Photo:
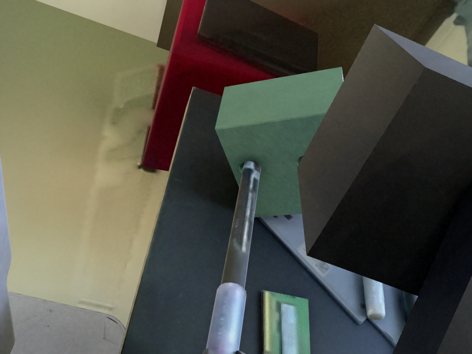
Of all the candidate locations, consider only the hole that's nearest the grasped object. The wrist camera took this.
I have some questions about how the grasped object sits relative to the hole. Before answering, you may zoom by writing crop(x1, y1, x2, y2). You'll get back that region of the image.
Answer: crop(210, 130, 310, 230)
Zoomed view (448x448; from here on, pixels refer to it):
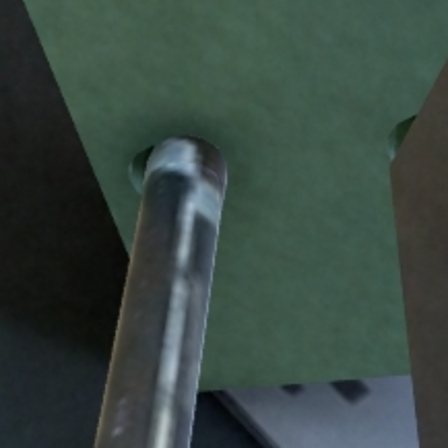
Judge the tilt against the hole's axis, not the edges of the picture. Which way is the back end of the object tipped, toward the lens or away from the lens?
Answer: Toward the lens
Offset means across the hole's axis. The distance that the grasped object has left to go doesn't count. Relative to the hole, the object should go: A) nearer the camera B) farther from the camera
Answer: B
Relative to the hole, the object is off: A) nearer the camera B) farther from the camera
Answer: A
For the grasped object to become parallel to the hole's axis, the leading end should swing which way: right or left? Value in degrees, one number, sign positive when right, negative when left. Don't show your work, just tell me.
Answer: -1
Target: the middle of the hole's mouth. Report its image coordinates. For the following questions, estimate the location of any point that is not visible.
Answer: (173, 175)
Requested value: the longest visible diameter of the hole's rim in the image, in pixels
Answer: 90
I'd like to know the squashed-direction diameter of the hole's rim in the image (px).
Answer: 62
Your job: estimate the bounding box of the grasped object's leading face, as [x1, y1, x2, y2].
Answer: [148, 131, 227, 197]
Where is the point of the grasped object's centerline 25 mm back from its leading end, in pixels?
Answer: (169, 278)
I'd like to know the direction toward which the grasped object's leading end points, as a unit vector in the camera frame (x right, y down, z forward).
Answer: [0.12, -0.60, 0.79]
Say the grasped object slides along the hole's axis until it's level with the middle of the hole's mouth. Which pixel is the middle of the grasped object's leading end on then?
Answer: (190, 147)
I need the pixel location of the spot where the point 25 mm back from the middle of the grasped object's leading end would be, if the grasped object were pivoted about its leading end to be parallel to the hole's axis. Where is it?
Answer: (169, 303)
